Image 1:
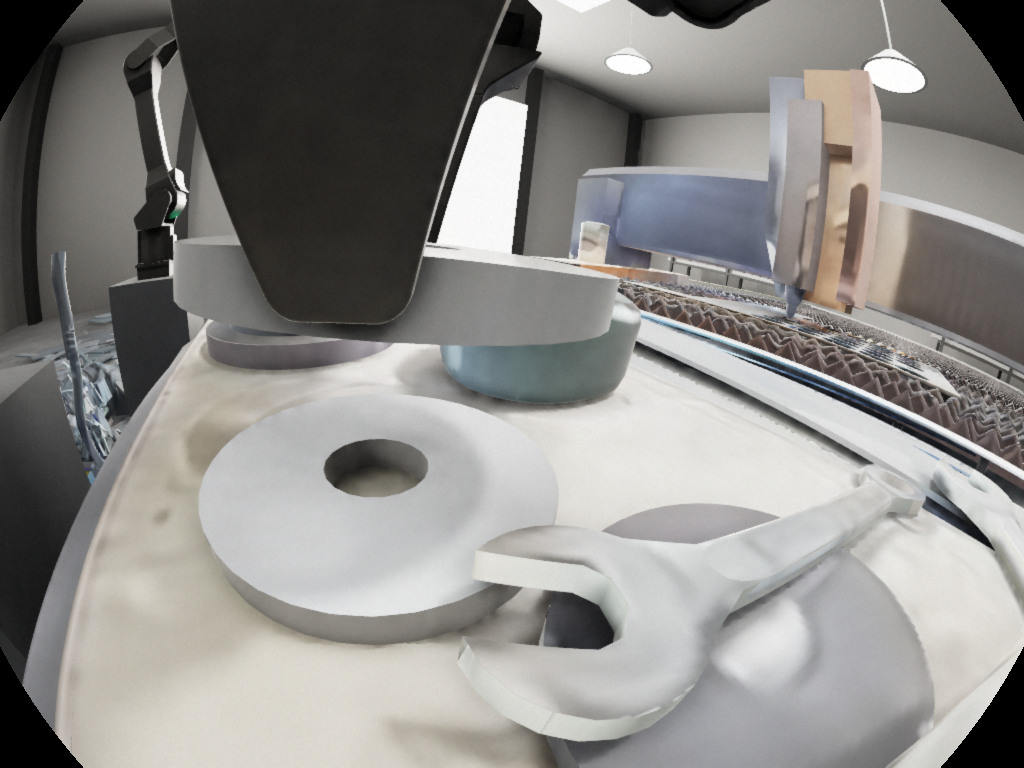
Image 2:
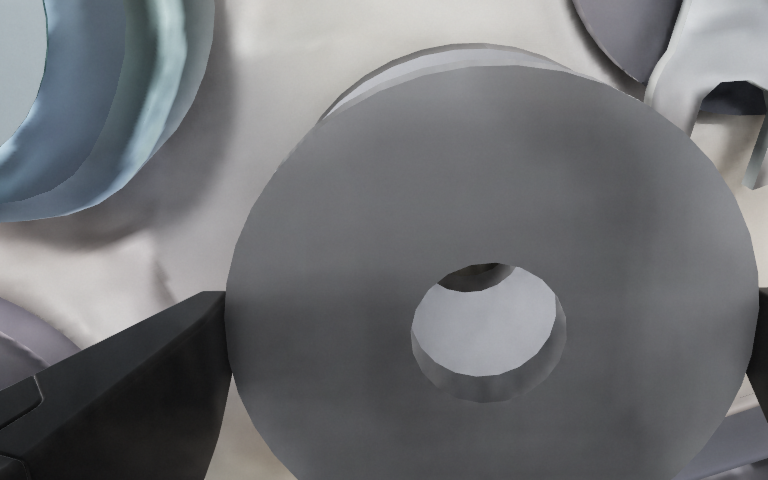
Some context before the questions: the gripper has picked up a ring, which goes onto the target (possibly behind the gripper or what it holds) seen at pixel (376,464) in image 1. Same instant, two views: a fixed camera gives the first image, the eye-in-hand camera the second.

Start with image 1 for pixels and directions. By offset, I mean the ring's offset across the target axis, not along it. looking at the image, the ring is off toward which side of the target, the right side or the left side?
the right side
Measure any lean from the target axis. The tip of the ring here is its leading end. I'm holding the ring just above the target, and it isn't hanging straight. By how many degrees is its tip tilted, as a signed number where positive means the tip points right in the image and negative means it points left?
-3°
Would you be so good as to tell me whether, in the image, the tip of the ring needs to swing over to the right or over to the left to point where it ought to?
It needs to swing 3° over to the right.
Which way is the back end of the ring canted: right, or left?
It's canted right.
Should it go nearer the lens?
Yes
